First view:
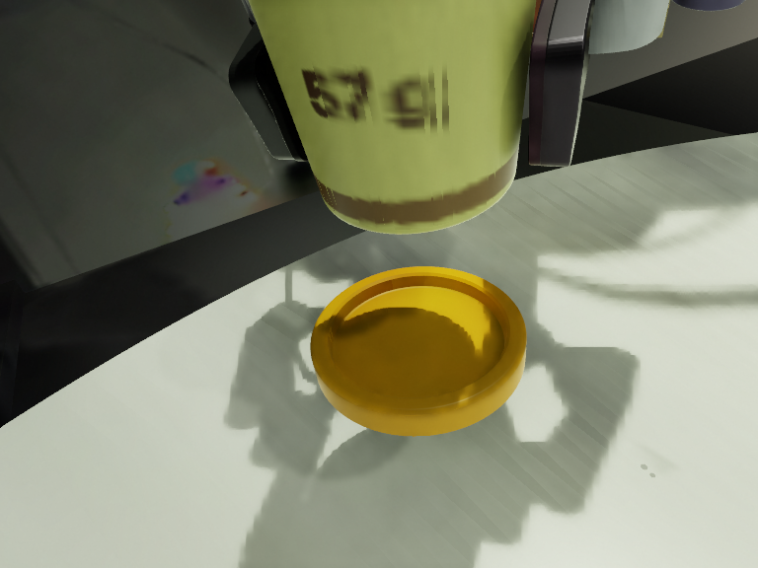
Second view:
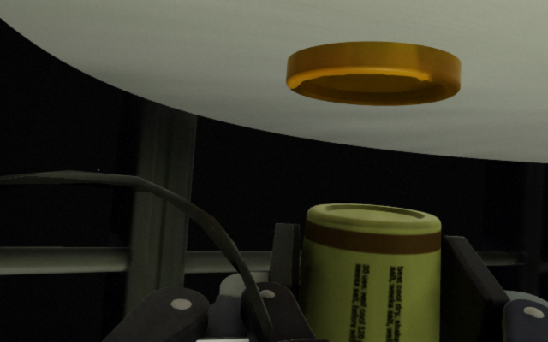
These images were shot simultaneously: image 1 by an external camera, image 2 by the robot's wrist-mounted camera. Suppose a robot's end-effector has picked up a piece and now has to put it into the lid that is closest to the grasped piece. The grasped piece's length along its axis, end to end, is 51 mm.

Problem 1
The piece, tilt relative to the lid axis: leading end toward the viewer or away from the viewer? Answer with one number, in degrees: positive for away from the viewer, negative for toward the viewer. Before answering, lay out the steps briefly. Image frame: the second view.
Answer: Leading end at [373, 211]
30 mm back along its center line: [366, 314]
If it were straight, that would be at [366, 317]
The difference has a component of 2.5 px away from the viewer
At about 0.64 px/mm, that's 2.5 / 0.64 = 3.9 mm
Its tail end leans asin(3.9 / 30) = 7° that way, so its leading end points toward the viewer
Answer: -7
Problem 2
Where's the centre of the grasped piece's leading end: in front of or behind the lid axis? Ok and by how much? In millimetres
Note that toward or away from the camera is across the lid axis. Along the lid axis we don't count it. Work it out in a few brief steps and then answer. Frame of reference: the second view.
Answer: The second view: leading end at [373, 211], lid at [370, 90]
The first view: leading end at [416, 178], lid at [415, 326]
Let g be the gap along the axis, d the offset away from the second view's camera, and s the offset to the right in the second view
s ≈ 2.8 mm
In the second view it looks 34.2 mm out along the axis: 0.98 g + 0.21 d = 34.2
In the first view it looks 28.7 mm out along the axis: 0.75 g - 0.65 d - 0.13 s = 28.7
Solving: g = 35.7 mm, d = -3.6 mm
Answer: In front, 3.6 mm
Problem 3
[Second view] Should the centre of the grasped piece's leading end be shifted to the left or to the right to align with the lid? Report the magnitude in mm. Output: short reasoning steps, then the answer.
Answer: Leading end at [373, 211], lid at [370, 90]
Gap along the axis ≈ 35.8 mm
Pushed straight in, it lands at [380, 87]
Its miss has a component of 9.6 px to the right
Scale that way ≈ 3.47 px/mm
Offset = 9.6 / 3.47 = 2.8 mm
Answer: Left, 2.8 mm
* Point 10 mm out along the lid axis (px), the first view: [411, 293]
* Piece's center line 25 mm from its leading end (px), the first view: [401, 45]
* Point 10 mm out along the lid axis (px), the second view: [368, 123]
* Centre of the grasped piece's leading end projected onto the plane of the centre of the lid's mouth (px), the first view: [428, 316]
